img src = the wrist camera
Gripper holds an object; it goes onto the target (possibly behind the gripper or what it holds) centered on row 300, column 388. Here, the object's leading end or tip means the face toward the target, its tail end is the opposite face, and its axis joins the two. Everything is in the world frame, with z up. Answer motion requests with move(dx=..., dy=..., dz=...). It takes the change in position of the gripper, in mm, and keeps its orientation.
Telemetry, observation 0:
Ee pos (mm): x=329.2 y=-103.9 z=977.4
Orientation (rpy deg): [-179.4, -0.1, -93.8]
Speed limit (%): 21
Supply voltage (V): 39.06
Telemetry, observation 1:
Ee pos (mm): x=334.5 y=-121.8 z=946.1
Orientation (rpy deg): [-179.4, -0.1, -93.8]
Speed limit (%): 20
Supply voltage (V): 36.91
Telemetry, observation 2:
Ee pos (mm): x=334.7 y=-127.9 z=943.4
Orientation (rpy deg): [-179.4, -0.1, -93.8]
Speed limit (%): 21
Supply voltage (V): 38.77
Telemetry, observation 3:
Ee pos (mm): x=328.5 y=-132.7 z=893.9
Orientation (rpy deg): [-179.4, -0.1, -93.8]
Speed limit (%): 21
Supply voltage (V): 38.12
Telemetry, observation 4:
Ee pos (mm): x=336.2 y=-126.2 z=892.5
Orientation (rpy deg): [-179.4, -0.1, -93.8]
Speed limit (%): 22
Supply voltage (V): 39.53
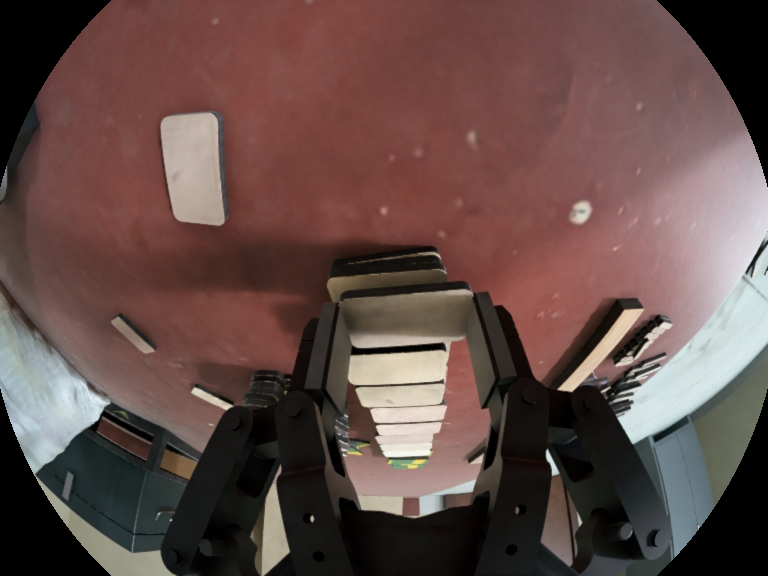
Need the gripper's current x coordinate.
336.2 mm
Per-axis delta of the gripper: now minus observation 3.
x=7.7 y=6.5 z=-1.4
